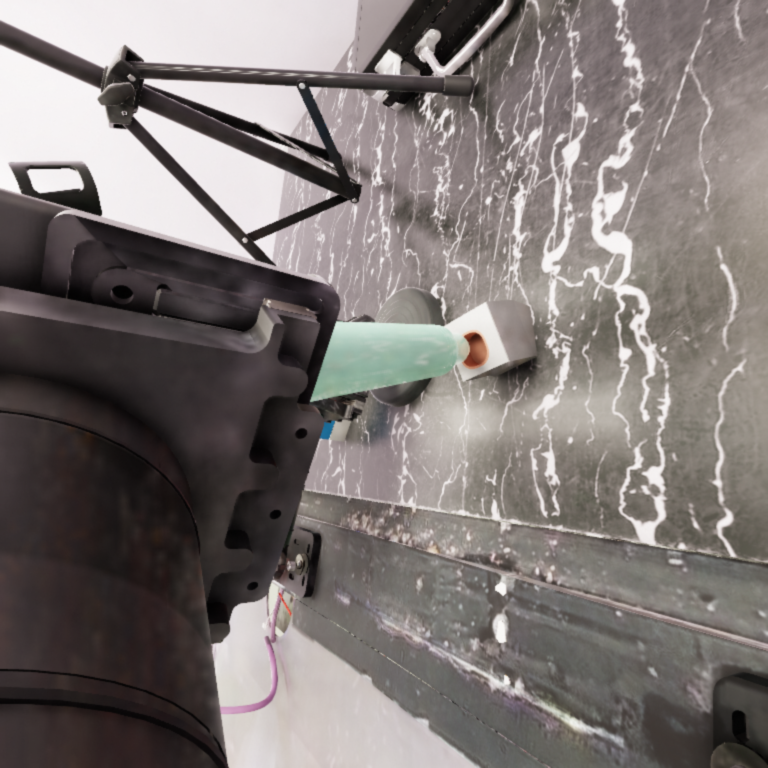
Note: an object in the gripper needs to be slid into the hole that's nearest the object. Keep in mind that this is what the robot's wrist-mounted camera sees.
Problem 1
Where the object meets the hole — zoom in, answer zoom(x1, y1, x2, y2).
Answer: zoom(350, 280, 510, 440)
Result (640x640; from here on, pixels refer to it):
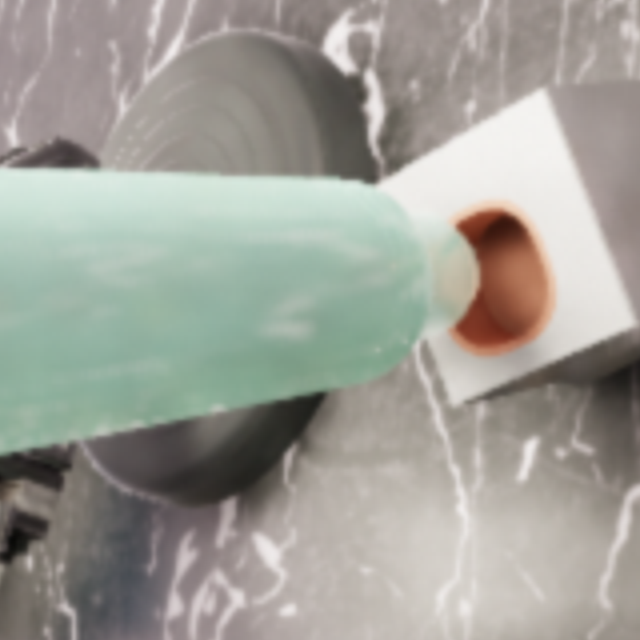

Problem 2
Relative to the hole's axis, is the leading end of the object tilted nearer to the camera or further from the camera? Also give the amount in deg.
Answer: Further, 13 deg

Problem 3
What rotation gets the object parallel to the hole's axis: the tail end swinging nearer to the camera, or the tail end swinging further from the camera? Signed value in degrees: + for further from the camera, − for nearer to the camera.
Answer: 13

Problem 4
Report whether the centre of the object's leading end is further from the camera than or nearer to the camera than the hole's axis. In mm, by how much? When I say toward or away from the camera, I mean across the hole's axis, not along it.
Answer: Further, 8.6 mm

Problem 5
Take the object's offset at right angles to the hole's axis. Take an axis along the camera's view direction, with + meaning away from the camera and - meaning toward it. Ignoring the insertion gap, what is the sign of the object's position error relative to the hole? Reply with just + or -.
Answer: +

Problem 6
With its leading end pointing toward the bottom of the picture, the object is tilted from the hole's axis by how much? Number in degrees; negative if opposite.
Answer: 2

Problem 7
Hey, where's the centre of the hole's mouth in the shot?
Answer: (489, 278)

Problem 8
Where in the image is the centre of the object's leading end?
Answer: (437, 275)

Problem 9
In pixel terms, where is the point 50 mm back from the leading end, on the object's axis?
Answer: (296, 286)

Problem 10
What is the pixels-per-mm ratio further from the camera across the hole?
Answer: 4.9

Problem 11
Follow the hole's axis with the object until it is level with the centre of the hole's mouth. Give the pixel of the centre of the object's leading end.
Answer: (447, 273)
